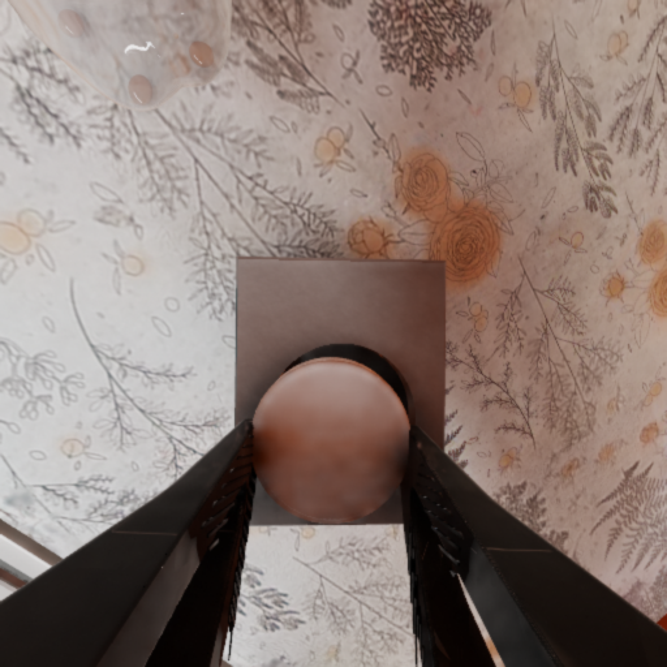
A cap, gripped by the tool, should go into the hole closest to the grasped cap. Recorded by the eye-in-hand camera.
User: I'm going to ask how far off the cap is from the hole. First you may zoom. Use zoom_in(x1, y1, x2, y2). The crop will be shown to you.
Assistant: zoom_in(200, 290, 480, 570)
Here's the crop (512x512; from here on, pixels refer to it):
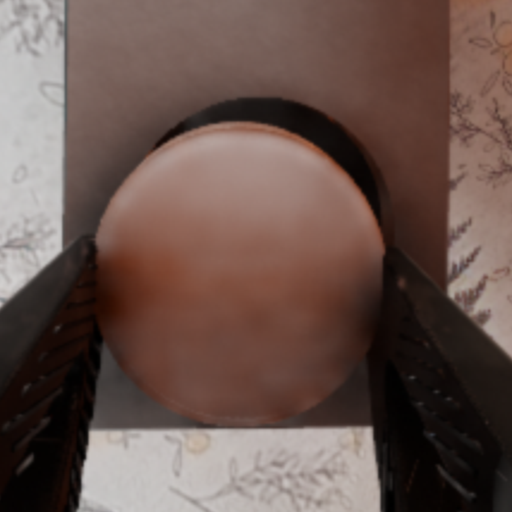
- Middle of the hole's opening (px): (259, 232)
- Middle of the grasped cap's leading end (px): (238, 255)
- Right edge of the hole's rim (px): (394, 231)
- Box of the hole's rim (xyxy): [122, 96, 394, 369]
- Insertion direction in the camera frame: [-0.05, 0.01, 1.00]
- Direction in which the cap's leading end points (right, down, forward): [-0.02, 0.05, 1.00]

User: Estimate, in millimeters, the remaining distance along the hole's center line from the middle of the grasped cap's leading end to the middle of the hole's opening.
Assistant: Unclear from nearly end-on: about 3 to 15 mm. A side view would settle it.
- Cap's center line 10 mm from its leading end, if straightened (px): (241, 273)
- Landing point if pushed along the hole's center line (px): (237, 247)

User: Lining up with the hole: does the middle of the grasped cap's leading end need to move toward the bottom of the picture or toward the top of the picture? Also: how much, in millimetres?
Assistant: Up, 2.3 mm

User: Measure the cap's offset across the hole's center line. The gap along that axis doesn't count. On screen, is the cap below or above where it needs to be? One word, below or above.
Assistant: below

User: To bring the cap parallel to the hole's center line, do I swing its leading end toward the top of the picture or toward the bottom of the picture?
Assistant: Up
